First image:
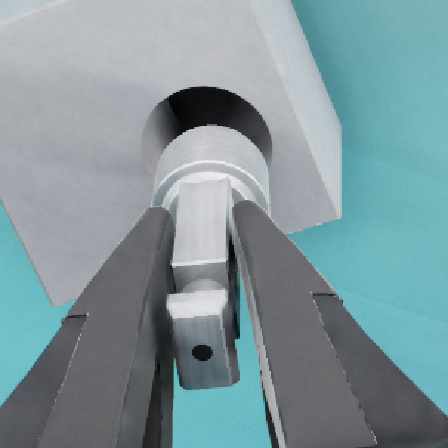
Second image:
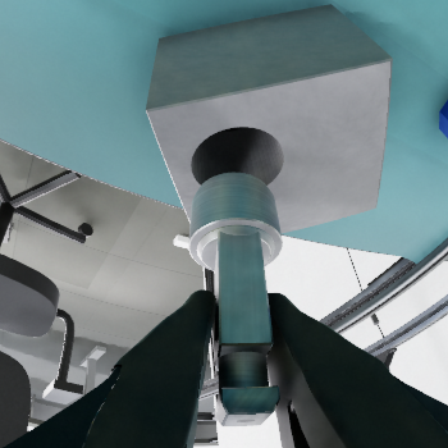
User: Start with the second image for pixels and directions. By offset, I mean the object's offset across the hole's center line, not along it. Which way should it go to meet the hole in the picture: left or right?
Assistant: Right
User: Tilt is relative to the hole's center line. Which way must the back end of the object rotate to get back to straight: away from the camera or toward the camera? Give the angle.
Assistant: Away from the camera, 4°
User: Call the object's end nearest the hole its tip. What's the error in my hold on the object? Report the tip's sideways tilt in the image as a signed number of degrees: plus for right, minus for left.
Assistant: 4°
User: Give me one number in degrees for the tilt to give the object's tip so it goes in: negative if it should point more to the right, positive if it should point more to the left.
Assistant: +4°
